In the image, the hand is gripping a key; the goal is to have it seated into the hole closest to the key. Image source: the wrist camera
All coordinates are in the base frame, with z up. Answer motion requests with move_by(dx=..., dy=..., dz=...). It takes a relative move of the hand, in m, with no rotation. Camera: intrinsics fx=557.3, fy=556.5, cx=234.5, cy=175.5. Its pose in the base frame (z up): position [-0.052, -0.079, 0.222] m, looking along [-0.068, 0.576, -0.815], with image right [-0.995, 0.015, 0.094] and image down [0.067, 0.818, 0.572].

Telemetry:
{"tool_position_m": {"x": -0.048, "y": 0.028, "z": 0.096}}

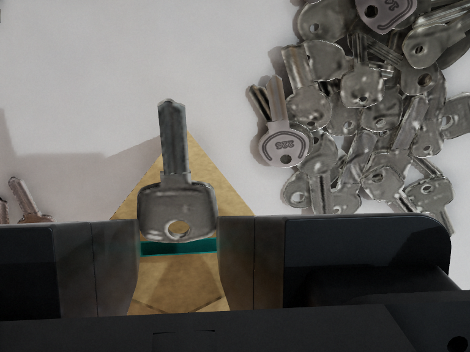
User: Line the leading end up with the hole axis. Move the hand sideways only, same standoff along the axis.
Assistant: move_by(dx=0.001, dy=0.000, dz=-0.014)
